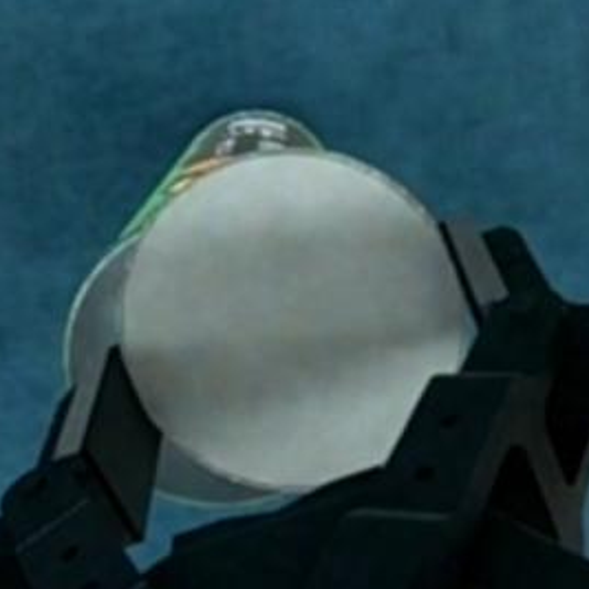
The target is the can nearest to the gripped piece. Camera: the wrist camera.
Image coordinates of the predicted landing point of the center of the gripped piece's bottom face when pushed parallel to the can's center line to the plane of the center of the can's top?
(292, 308)
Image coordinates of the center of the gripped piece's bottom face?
(292, 316)
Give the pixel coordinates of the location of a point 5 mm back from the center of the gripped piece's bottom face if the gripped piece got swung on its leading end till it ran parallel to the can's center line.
(292, 324)
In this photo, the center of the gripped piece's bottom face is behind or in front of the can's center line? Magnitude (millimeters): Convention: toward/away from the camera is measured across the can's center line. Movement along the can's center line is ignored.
14 mm in front
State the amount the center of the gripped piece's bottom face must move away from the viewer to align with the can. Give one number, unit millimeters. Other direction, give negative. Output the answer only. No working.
+14
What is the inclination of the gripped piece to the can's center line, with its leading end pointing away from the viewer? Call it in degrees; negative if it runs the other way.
+2
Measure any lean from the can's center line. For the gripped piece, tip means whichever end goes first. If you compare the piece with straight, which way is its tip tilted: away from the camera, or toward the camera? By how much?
Away from the camera, 2 degrees
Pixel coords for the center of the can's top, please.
(219, 364)
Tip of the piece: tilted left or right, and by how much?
Right by 5°
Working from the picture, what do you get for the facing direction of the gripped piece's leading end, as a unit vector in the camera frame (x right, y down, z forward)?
[0.08, -0.14, 0.99]
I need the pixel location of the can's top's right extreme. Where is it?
(376, 382)
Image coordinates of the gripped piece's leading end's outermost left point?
(126, 293)
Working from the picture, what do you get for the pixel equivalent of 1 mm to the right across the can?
4.7
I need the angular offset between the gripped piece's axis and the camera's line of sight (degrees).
16
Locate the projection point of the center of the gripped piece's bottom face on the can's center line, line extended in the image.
(216, 374)
